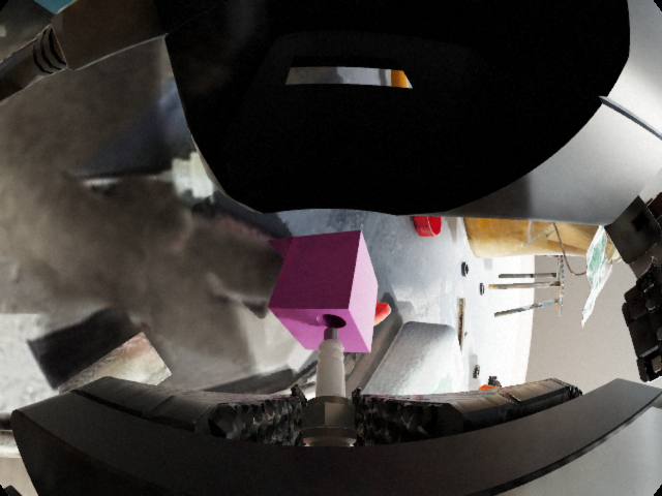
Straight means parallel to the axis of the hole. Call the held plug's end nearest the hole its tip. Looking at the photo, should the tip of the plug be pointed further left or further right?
It should be pointed further right.

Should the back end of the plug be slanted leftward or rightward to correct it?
It should be slanted leftward.

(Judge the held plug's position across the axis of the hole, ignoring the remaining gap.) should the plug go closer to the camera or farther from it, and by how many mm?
closer to the camera, 4.4 mm

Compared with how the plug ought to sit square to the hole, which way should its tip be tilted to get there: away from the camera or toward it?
Toward it
